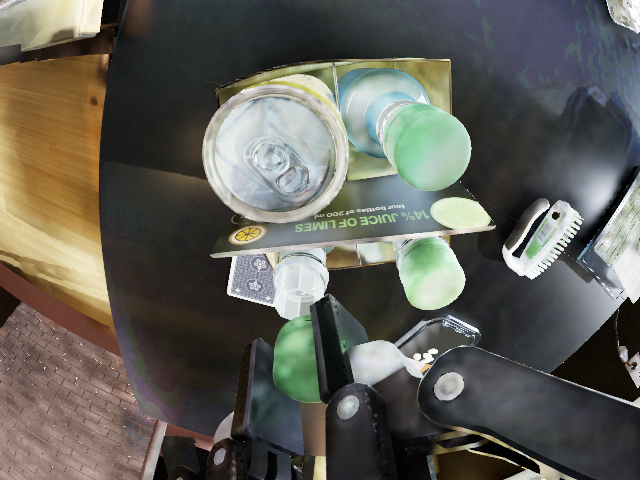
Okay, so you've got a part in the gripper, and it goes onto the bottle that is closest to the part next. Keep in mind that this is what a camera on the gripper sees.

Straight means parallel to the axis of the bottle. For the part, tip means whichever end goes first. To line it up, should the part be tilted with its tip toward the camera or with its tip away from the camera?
Tilt it 13.7° with its tip toward the camera.
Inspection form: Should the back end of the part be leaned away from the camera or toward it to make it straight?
The back end should be leaned 13.7° away from the camera.
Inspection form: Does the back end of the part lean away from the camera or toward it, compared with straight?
The back end leans 13.7° toward the camera.
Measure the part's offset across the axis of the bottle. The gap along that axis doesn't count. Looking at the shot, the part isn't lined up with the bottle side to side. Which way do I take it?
Left
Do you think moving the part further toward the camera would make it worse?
Yes
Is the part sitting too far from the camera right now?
No
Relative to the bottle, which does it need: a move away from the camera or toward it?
away
